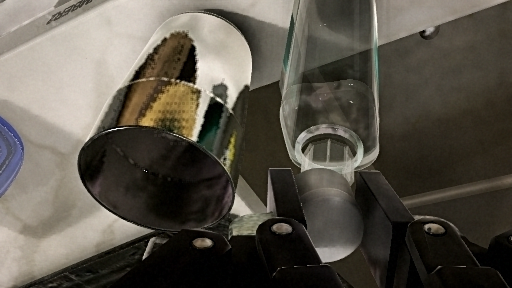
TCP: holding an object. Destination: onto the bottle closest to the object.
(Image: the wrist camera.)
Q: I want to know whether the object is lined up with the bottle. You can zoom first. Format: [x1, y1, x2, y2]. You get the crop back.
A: [260, 120, 410, 270]
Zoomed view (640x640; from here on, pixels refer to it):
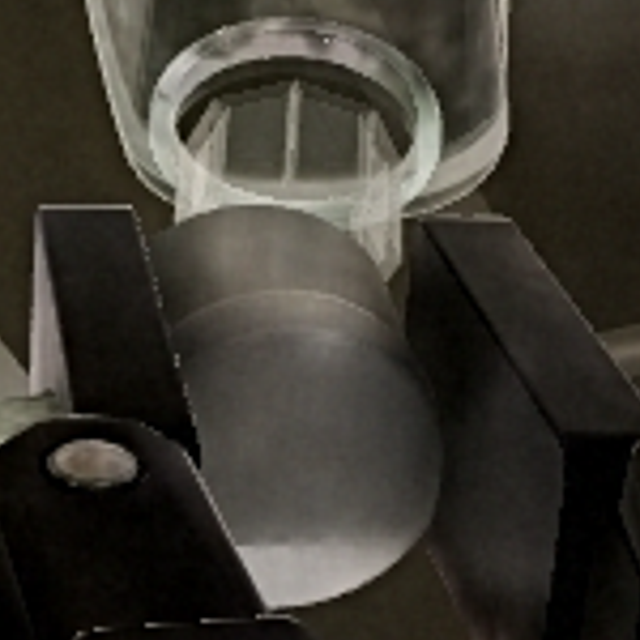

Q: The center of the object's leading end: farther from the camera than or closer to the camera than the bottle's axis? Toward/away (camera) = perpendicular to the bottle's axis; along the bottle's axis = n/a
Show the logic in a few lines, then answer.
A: Leading end at [242, 335], bottle at [285, 255]
Gap along the axis ≈ 10.0 mm
Pushed straight on, it lands at [250, 237]
Its miss has a component of 14.5 px closer to the camera
Scale that way ≈ 8.31 px/mm
Offset = 14.5 / 8.31 = 1.7 mm
Answer: closer

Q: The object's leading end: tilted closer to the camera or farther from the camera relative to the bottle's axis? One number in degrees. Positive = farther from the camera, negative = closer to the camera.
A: +20

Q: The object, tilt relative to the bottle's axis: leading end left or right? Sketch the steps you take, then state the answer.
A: Leading end at [242, 335]
10 mm back along its center line: [264, 407]
If it were straight, that would be at [234, 441]
The difference has a component of 27.8 px right
At about 13.82 px/mm, that's 27.8 / 13.82 = 2.0 mm
Its back end leans asin(2.0 / 10) = 12° that way, so its leading end points left
Answer: left

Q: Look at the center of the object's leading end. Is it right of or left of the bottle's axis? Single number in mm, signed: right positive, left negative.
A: -2.8

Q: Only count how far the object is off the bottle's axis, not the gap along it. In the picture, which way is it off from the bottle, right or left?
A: left
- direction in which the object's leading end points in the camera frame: [-0.06, -0.43, 0.90]
